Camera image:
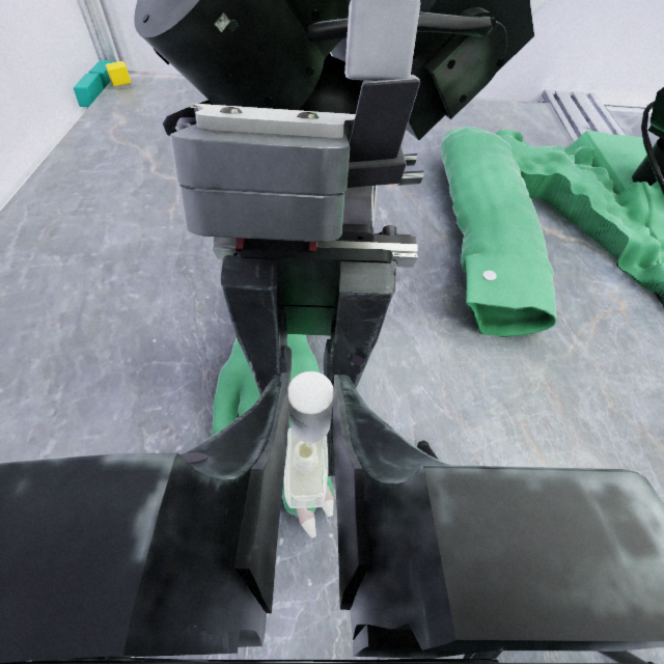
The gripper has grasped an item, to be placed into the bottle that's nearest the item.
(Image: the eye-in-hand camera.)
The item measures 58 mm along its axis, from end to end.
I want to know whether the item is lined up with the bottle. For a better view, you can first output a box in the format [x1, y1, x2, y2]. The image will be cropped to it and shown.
[260, 370, 370, 480]
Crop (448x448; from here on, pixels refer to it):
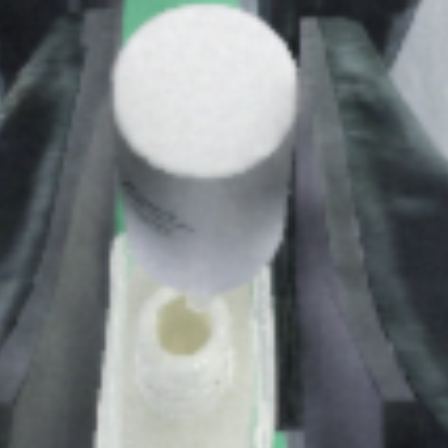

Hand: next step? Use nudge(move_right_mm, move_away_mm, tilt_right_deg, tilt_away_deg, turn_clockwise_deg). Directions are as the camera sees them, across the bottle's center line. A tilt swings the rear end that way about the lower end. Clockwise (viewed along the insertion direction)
nudge(-2.3, 0.0, 0, 4, 0)
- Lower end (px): (204, 299)
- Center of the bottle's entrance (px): (183, 325)
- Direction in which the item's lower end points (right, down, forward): [-0.05, 0.53, 0.85]
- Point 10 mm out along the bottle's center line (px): (183, 293)
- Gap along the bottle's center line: 7.9 mm
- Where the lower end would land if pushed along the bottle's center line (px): (204, 324)
